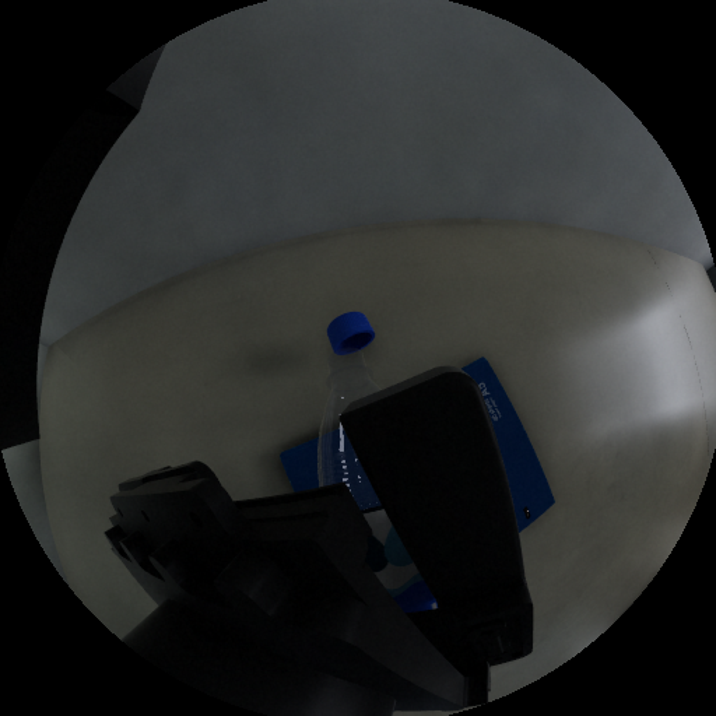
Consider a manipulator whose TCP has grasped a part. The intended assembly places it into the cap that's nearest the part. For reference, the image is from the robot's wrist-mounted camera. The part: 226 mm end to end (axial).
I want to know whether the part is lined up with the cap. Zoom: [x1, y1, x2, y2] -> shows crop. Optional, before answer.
[250, 290, 390, 430]
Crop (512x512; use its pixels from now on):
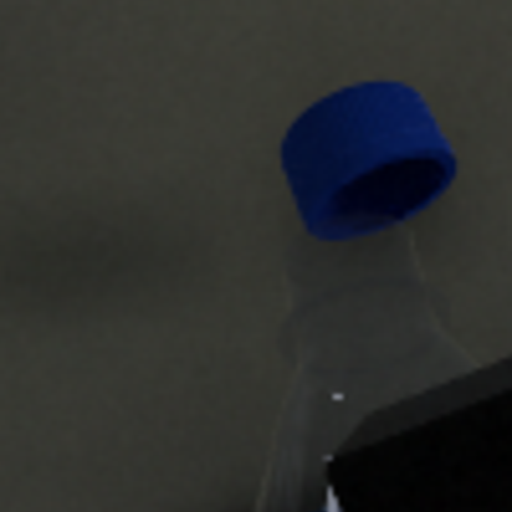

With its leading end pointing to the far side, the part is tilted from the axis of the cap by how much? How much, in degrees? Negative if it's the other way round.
+13

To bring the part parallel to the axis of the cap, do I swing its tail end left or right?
right
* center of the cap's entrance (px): (382, 196)
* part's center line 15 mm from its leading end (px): (363, 321)
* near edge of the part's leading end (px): (331, 216)
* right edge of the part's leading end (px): (411, 233)
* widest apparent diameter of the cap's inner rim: 138 px
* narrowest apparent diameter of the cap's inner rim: 55 px
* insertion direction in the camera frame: [-0.39, -0.85, 0.35]
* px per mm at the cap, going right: 5.3
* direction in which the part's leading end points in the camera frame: [-0.22, -0.81, 0.55]
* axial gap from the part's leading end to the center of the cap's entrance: 7.2 mm
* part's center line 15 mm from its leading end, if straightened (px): (377, 323)
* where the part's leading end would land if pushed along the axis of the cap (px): (333, 221)
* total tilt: 15°
